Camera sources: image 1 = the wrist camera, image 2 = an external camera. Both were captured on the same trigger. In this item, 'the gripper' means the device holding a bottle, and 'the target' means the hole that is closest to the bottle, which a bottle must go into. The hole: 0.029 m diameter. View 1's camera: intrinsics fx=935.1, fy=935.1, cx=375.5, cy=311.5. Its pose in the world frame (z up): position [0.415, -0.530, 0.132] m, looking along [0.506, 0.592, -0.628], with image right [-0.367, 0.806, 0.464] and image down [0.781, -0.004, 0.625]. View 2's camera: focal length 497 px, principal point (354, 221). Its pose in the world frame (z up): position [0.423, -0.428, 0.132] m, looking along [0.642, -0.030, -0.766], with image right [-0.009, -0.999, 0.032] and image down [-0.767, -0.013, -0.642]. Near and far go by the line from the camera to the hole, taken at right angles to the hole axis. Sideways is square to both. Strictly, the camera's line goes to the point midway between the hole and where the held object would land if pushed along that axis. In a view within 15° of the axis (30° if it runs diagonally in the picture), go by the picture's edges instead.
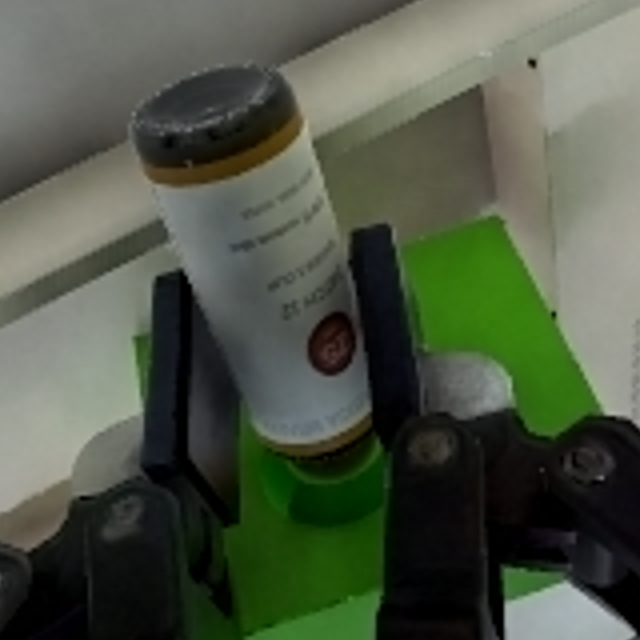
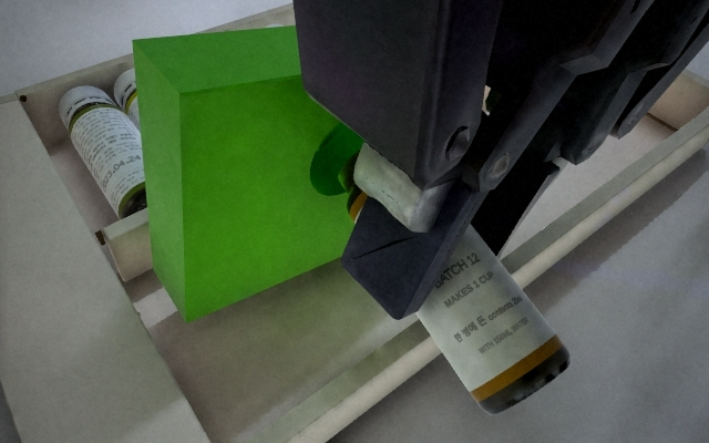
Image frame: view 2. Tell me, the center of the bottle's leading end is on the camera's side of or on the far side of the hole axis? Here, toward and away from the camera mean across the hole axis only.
Camera's side
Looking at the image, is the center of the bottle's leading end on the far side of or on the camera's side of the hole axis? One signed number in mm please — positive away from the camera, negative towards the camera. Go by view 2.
-2.8
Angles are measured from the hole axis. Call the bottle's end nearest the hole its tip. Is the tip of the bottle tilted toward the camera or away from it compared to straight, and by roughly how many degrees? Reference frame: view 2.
Toward the camera, 8°
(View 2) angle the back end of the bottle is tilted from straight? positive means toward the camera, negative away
-8°
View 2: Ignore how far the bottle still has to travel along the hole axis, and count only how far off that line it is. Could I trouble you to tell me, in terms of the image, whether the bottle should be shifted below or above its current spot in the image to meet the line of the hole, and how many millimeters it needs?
Below, 1.2 mm
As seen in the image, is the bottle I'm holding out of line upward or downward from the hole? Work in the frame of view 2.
upward
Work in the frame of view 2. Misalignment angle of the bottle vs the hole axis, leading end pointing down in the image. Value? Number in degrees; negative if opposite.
-11
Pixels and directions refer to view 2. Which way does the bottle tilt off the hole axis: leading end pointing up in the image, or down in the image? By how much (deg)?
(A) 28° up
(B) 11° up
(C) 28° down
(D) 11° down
B
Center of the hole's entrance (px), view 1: (333, 456)
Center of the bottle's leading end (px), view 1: (334, 446)
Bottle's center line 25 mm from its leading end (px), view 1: (296, 343)
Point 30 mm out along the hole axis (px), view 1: (293, 365)
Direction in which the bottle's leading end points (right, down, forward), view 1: [0.23, 0.78, 0.59]
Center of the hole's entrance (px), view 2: (351, 155)
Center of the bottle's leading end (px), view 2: (366, 162)
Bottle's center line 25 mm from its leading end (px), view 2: (418, 233)
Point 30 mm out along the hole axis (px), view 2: (421, 219)
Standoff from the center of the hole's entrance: 7.4 mm
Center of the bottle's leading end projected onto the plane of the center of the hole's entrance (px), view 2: (350, 148)
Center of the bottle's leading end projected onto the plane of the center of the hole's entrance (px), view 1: (343, 466)
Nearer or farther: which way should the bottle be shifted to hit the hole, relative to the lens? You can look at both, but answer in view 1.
Farther
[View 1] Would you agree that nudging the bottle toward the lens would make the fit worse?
Yes
